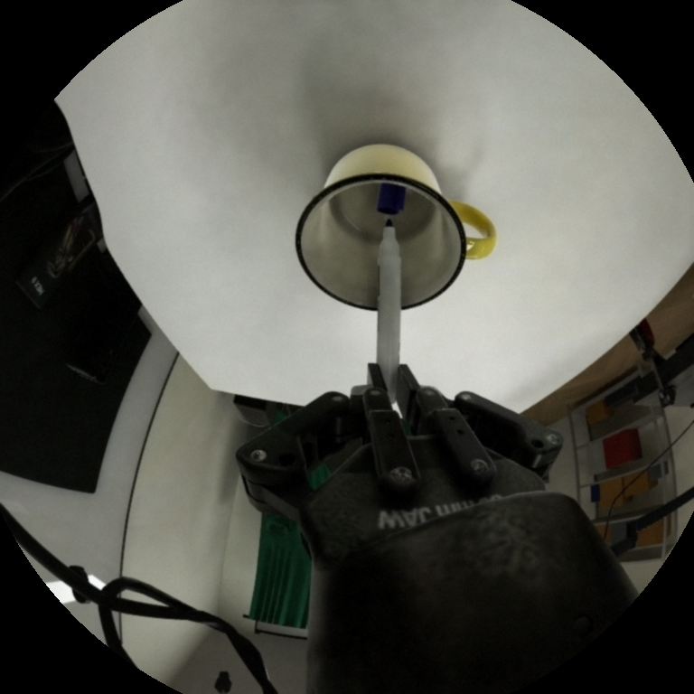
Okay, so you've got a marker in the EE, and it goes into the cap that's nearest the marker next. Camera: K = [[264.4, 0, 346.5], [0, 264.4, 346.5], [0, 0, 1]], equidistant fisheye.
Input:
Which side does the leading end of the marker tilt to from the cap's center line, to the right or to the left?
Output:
left
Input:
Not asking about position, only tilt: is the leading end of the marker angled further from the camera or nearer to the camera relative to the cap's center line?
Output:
further
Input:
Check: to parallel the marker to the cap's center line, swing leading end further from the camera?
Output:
no
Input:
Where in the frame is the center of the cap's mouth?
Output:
(387, 211)
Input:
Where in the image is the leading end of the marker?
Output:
(389, 218)
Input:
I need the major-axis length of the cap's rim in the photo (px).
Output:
20
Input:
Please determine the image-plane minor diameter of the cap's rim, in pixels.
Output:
6
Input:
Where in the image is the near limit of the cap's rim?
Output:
(387, 207)
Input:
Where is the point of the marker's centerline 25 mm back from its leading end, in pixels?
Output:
(389, 253)
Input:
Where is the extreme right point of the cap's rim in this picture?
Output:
(397, 212)
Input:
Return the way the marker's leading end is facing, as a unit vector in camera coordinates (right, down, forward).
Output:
[0.02, -1.00, -0.06]
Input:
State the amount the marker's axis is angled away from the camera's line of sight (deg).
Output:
65
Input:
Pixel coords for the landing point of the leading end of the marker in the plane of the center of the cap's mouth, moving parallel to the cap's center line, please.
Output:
(389, 212)
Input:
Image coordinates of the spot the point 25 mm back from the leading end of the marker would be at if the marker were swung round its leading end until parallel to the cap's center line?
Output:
(383, 253)
